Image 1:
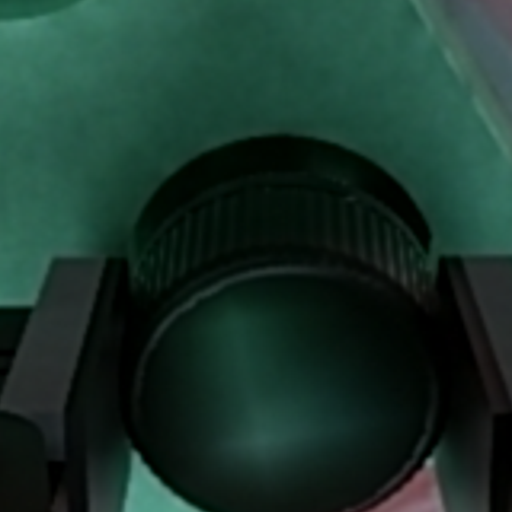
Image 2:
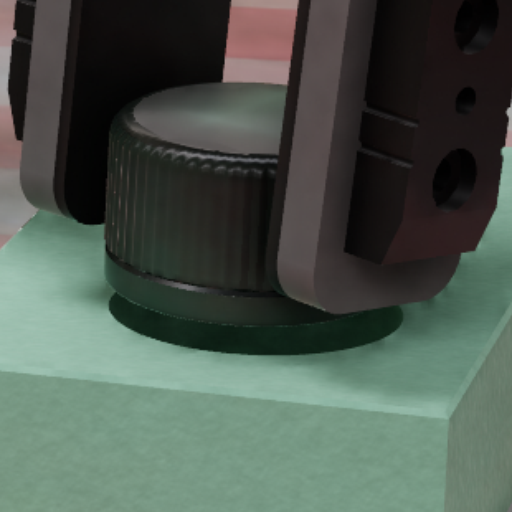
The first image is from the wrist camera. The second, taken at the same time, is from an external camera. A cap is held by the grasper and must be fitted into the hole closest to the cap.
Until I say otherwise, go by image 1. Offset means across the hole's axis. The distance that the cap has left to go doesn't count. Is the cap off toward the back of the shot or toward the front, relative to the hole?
Toward the back
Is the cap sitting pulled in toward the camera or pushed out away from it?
Pushed out away from the camera, 1.7 mm.
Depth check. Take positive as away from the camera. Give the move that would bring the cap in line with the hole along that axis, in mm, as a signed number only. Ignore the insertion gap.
-1.7
